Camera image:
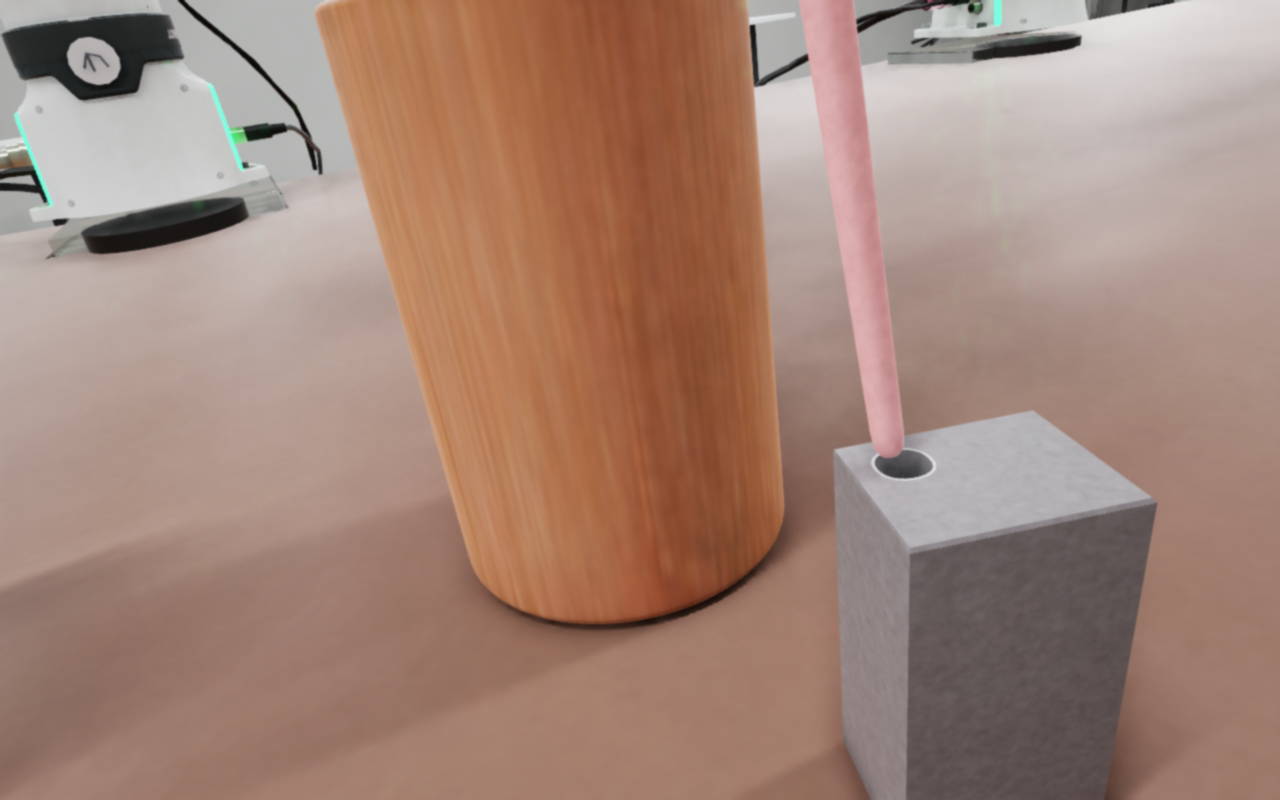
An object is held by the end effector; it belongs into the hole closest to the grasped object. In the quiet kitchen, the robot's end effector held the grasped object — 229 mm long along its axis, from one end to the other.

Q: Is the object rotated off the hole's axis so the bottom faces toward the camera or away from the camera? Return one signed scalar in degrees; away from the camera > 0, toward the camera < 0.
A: -4
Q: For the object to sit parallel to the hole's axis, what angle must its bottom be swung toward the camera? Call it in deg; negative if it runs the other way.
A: -4
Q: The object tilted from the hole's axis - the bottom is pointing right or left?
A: right
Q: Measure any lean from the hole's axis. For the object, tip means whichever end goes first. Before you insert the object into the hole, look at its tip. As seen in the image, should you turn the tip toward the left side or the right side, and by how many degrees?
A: The left side, 7 degrees
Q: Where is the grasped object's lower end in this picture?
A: [890, 456]
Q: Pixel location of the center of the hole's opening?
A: [903, 463]
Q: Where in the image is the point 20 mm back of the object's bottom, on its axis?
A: [870, 315]
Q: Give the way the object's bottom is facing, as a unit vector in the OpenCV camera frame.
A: [0.23, 0.91, 0.34]
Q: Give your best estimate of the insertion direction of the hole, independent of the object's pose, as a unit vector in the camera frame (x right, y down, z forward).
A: [0.14, 0.89, 0.44]
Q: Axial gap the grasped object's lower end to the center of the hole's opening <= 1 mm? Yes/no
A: yes
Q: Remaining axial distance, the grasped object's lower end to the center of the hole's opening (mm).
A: 1 mm
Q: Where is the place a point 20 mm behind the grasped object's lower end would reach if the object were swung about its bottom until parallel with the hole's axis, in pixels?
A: [890, 317]
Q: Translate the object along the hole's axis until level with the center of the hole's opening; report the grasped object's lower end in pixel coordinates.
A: [890, 462]
